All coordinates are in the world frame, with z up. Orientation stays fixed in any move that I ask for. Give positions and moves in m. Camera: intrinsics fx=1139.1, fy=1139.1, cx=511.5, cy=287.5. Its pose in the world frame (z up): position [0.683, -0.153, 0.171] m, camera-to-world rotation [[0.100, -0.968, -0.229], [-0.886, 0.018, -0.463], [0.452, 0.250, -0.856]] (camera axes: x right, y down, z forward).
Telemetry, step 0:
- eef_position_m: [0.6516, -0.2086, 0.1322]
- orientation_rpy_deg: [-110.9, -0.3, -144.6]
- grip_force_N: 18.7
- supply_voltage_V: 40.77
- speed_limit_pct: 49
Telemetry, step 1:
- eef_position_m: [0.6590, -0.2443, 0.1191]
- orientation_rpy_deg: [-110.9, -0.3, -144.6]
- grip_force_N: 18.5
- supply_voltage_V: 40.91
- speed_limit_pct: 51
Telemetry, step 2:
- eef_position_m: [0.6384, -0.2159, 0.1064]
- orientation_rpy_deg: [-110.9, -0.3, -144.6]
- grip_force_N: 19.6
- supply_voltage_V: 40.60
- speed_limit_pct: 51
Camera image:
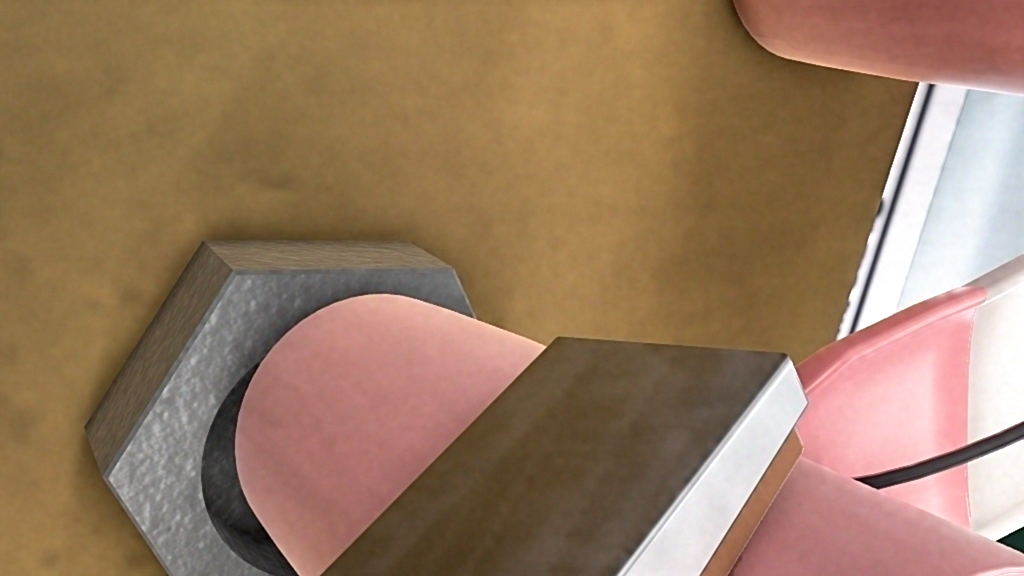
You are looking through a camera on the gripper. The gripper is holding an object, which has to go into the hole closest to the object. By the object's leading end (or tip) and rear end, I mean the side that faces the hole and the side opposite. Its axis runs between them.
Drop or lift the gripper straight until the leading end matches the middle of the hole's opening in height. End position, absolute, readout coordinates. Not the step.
[0.6384, -0.2159, 0.0960]
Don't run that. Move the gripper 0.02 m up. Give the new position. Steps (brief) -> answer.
Now at [0.6384, -0.2159, 0.1064]
Move by [0.0000, 0.0000, 0.0200]
x: 0.6384 + 0.0000 = 0.6384
y: -0.2159 + 0.0000 = -0.2159
z: 0.1064 + 0.0200 = 0.1264
Answer: [0.6384, -0.2159, 0.1264]
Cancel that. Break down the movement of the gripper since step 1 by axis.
[-0.0206, 0.0284, -0.0127]
